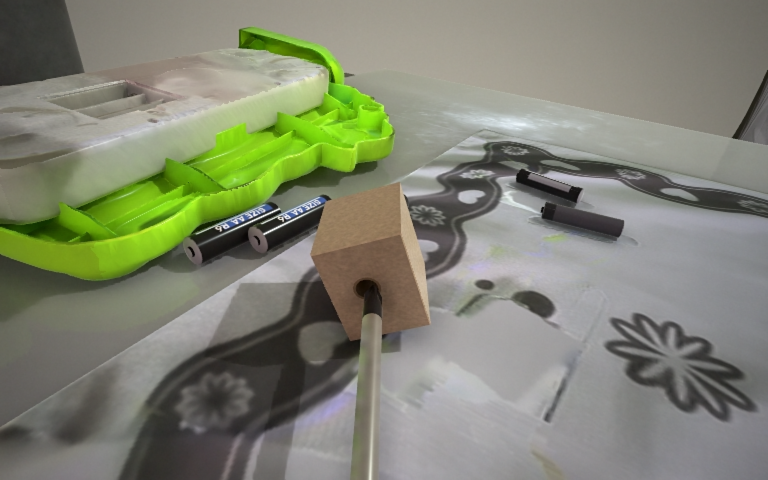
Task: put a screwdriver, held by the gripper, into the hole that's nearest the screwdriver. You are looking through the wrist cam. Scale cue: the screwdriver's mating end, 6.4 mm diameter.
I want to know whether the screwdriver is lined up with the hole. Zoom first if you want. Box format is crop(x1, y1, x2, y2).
crop(320, 250, 420, 350)
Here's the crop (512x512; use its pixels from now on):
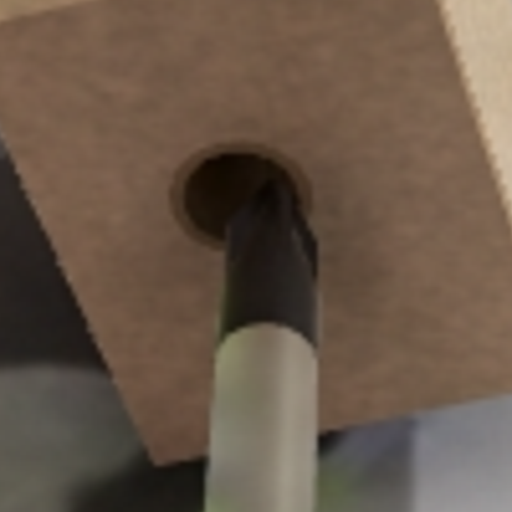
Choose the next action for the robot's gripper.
Shift the screwdriver 0.22 cm left and 0.17 cm away from the camera. Then slide it straight in.
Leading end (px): [274, 188]
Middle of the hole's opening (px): [240, 198]
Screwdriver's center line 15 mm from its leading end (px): [267, 339]
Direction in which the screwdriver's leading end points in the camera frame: [0.01, -0.53, 0.85]
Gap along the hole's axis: 0.07 cm
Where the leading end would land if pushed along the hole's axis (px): [275, 181]
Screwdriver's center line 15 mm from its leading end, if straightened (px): [264, 339]
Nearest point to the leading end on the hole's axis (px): [240, 205]
